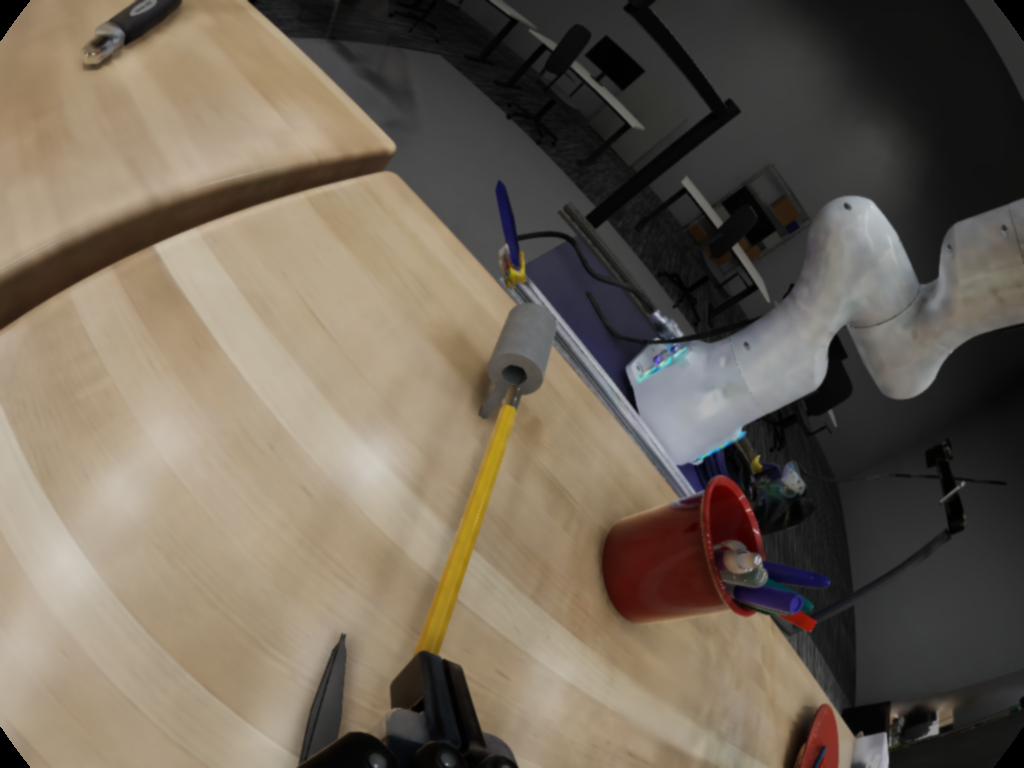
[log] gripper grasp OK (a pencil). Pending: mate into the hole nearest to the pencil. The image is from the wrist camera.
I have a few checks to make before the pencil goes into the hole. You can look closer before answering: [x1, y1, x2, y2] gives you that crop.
[470, 330, 570, 430]
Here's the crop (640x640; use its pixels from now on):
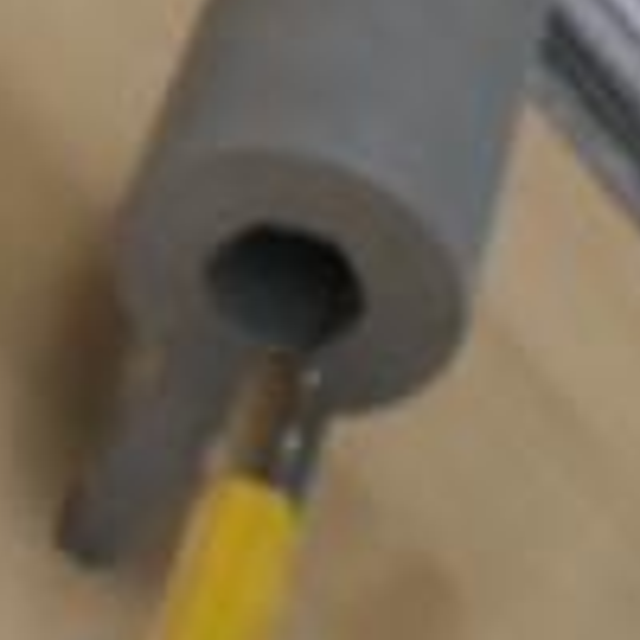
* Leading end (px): [295, 376]
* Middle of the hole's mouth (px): [286, 288]
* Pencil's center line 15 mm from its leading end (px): [248, 516]
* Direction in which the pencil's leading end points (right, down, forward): [0.23, -0.67, 0.71]
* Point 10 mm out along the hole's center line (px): [257, 375]
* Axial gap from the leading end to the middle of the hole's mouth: 11 mm
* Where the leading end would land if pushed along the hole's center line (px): [325, 279]
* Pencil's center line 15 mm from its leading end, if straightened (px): [249, 520]
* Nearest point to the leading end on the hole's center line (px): [254, 384]
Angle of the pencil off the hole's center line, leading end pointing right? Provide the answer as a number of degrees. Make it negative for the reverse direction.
1
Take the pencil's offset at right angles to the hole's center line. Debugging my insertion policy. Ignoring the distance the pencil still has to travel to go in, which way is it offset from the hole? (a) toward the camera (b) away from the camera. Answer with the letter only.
a
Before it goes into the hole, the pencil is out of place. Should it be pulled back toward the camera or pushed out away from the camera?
Pushed out
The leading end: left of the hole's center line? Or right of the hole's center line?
Right
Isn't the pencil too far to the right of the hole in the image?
Yes
